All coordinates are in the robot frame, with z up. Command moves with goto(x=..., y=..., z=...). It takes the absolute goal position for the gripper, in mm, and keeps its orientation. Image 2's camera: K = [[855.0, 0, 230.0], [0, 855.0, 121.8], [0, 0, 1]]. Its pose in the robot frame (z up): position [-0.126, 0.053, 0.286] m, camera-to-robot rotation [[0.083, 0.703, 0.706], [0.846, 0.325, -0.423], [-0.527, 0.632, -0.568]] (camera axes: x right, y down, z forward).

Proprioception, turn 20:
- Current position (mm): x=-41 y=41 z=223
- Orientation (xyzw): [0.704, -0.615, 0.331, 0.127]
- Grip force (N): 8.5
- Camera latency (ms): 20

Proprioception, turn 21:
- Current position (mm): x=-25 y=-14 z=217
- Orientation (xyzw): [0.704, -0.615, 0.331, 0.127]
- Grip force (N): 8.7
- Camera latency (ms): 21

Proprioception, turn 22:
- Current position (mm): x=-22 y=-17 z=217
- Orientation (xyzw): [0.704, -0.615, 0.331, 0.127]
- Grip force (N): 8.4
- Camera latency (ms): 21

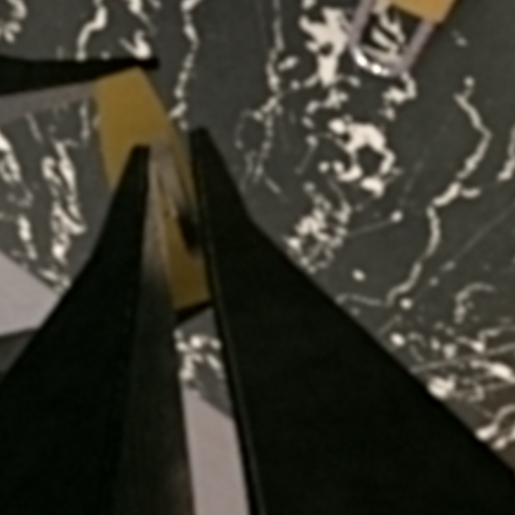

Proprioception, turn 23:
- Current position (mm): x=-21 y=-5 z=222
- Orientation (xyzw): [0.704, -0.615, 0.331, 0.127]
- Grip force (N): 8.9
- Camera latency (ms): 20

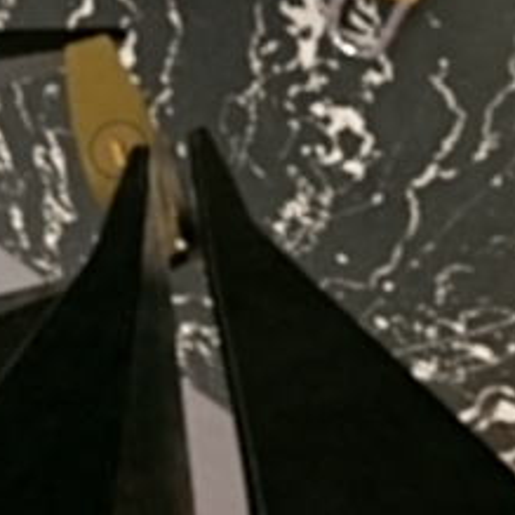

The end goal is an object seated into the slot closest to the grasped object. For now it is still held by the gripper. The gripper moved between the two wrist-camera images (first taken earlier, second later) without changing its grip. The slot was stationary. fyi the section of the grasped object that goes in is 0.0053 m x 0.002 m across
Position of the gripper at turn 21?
x=-25 y=-14 z=217
